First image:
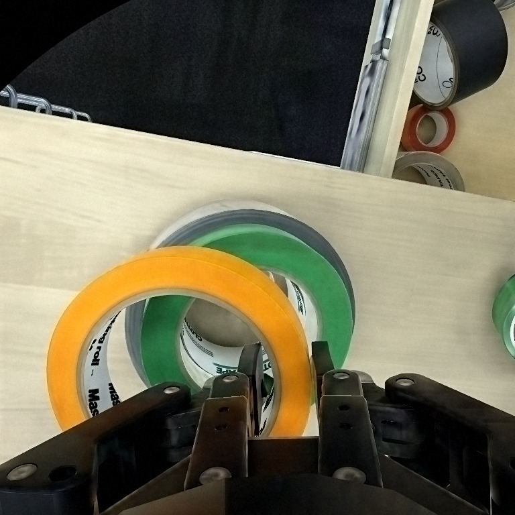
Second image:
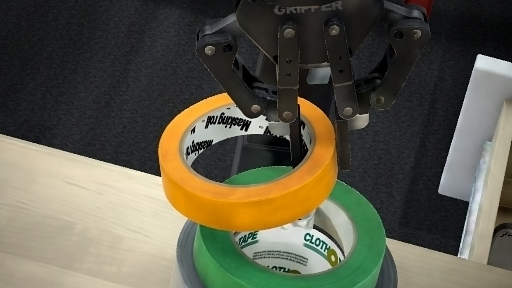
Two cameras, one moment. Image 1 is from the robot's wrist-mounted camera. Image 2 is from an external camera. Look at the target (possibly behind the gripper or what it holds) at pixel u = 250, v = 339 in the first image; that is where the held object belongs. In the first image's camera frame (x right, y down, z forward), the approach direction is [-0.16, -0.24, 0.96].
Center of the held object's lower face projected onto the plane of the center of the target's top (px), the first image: (189, 331)
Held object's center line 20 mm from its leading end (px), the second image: (247, 148)
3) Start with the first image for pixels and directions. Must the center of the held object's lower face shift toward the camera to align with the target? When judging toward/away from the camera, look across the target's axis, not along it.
No
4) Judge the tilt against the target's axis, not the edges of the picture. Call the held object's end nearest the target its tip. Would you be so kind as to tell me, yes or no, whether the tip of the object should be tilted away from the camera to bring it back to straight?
No
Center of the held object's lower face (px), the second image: (250, 173)
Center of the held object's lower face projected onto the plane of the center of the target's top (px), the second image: (241, 214)
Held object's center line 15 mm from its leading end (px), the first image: (182, 378)
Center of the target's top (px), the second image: (293, 229)
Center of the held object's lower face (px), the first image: (190, 362)
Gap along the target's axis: 34 mm
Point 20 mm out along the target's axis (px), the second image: (298, 206)
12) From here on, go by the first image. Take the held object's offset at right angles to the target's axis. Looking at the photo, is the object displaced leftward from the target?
Yes
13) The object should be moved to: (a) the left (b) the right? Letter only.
b
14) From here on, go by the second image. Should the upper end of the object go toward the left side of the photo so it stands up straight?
No
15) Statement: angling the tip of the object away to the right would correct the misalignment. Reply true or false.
false
